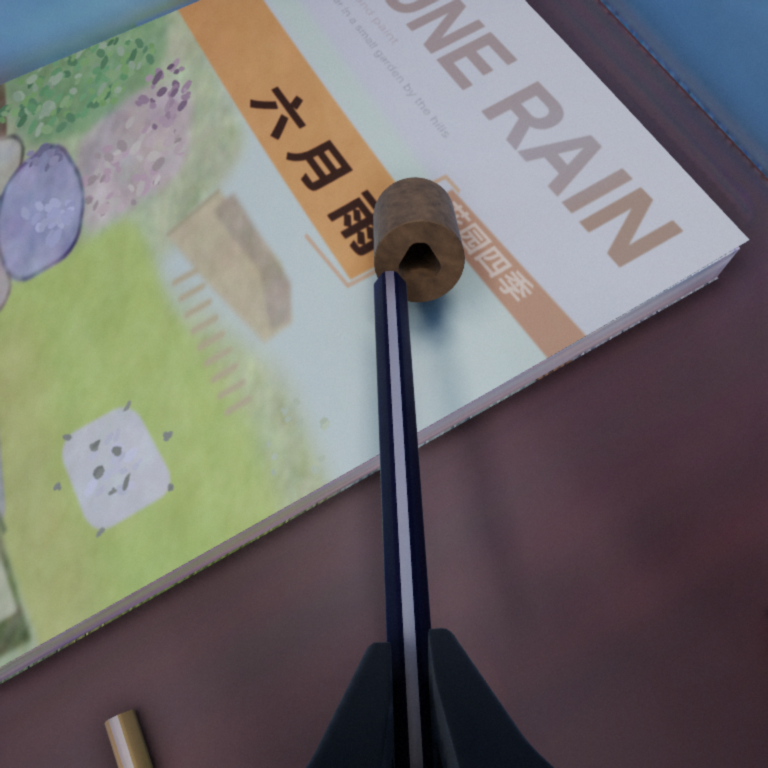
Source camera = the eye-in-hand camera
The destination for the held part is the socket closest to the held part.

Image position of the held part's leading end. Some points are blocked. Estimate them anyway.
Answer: (389, 282)
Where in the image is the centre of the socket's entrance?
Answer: (419, 263)
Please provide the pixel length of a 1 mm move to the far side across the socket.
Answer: 4.0
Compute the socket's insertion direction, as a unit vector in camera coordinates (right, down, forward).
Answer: [-0.02, -0.59, 0.81]
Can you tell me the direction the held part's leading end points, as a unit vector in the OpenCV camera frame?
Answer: [-0.04, -0.82, 0.57]
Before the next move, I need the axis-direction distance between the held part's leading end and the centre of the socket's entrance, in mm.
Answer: 8.3 mm
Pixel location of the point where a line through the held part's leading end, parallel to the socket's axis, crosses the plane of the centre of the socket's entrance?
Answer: (389, 265)
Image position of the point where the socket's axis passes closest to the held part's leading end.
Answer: (421, 280)
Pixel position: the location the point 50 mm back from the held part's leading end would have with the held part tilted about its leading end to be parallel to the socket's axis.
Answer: (397, 430)
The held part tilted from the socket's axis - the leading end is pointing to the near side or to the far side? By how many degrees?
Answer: Near side, 19°
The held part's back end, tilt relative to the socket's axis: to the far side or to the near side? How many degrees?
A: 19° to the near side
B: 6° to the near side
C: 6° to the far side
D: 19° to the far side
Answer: D
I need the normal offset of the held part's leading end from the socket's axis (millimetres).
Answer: 6.9 mm
